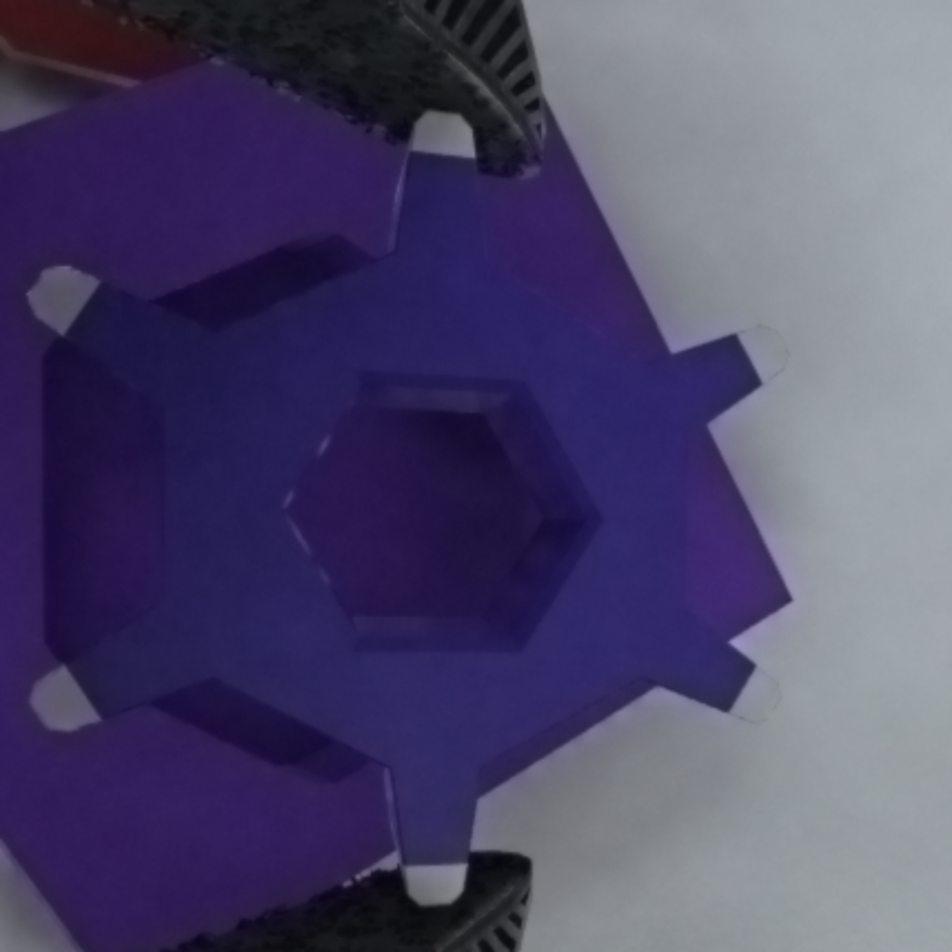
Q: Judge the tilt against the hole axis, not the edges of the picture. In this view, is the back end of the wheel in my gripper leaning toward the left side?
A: Yes
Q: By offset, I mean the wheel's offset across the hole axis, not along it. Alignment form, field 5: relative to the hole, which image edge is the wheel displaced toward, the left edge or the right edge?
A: Left edge
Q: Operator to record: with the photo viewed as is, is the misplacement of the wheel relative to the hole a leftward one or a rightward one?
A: Leftward
